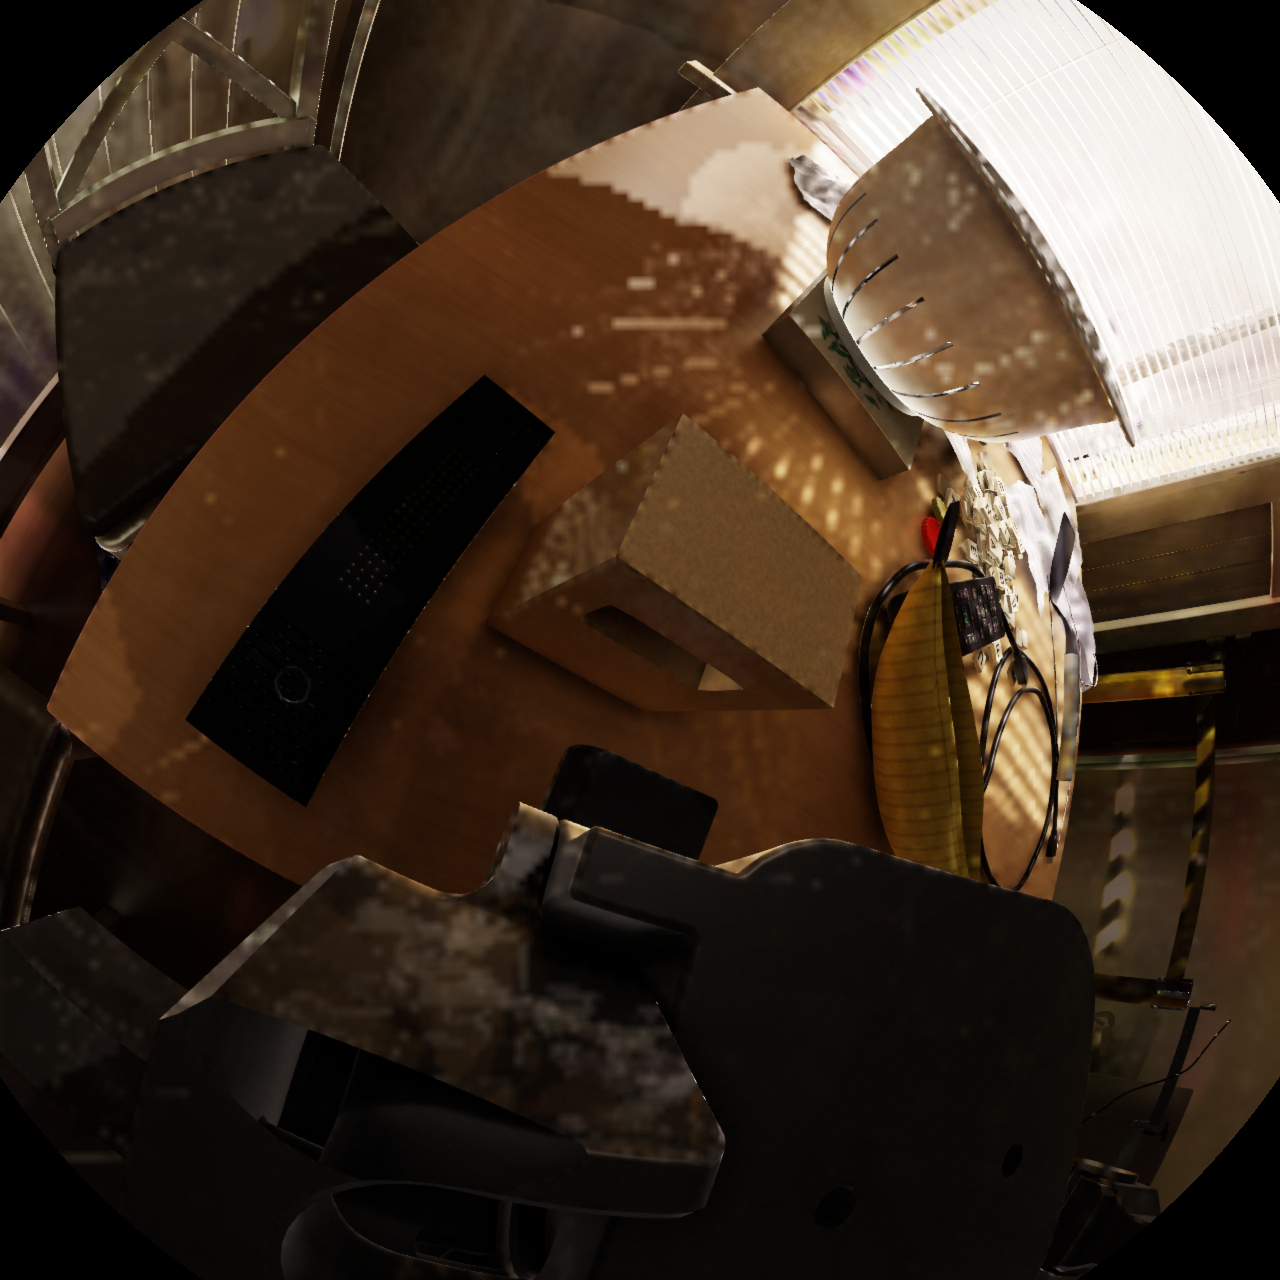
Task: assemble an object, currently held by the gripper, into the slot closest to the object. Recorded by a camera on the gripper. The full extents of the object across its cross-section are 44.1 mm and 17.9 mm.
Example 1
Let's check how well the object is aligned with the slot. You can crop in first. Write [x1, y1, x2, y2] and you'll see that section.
[450, 490, 860, 900]
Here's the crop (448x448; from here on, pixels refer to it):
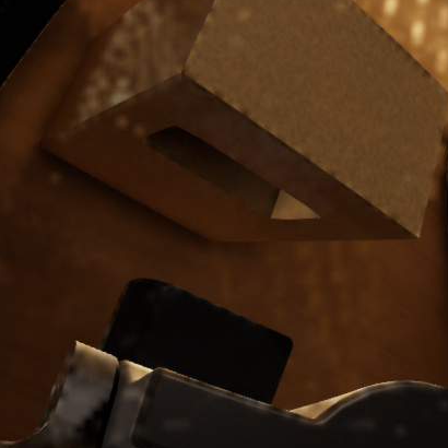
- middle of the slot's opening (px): x=231, y=178
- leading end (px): x=215, y=307
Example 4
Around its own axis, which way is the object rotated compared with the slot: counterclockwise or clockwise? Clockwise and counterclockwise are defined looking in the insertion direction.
clockwise
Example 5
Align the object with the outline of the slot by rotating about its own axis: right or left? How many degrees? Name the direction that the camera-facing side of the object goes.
left, 7 degrees
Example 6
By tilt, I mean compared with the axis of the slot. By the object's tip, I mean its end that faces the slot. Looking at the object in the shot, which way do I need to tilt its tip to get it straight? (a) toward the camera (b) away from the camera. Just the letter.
b
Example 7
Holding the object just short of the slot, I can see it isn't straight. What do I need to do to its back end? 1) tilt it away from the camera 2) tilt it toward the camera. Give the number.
2
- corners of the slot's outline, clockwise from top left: x=135, y=138, x=178, y=124, x=324, y=217, x=272, y=220
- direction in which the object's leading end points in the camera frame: [0.36, -0.89, 0.29]
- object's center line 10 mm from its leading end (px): x=200, y=346
